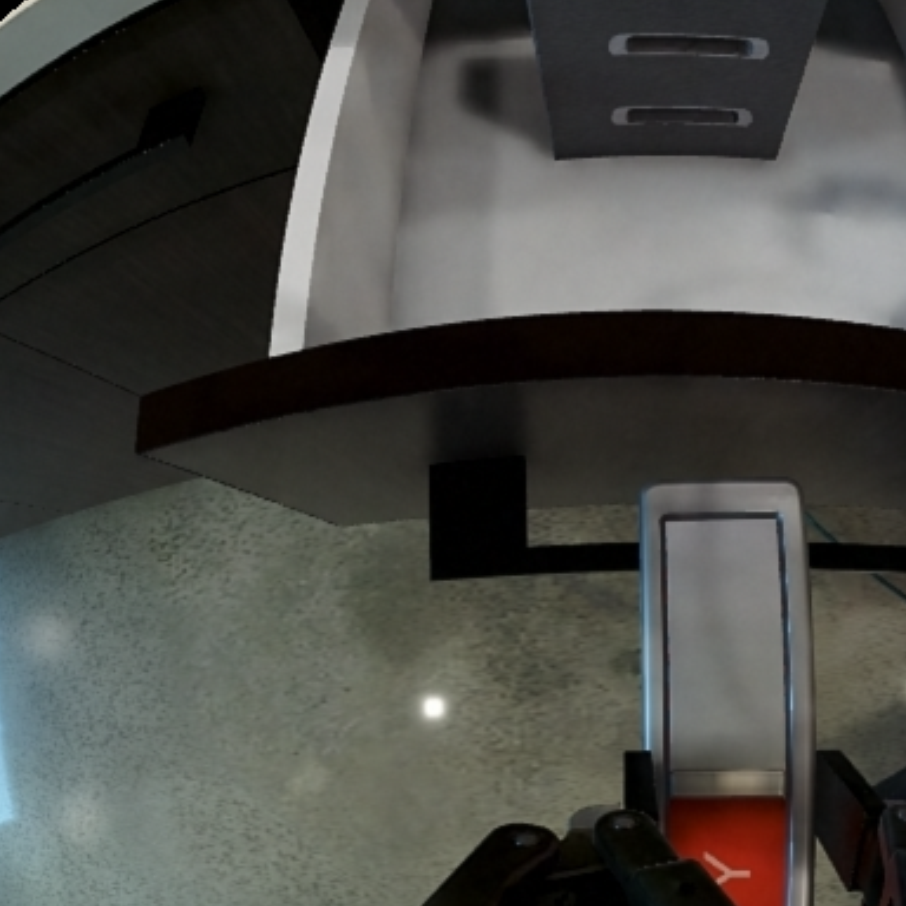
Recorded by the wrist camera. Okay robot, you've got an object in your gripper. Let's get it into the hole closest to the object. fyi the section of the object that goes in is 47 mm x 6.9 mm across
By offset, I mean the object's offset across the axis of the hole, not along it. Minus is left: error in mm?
-7.4 mm

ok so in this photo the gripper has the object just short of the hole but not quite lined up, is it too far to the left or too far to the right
too far to the left

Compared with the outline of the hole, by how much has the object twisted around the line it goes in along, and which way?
Anticlockwise, 7°.

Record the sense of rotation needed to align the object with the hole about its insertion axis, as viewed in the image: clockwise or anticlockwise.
clockwise

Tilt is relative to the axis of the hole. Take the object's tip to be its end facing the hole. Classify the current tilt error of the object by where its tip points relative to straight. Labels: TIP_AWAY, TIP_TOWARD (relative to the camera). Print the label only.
TIP_AWAY

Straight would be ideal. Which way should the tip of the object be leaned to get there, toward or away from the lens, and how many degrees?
Toward the lens, 10°

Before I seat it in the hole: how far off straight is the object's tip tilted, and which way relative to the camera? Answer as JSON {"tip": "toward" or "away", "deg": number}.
{"tip": "away", "deg": 10}

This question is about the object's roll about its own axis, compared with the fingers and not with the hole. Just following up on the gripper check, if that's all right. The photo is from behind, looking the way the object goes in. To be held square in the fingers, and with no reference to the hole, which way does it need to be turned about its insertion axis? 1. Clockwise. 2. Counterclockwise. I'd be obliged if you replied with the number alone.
1
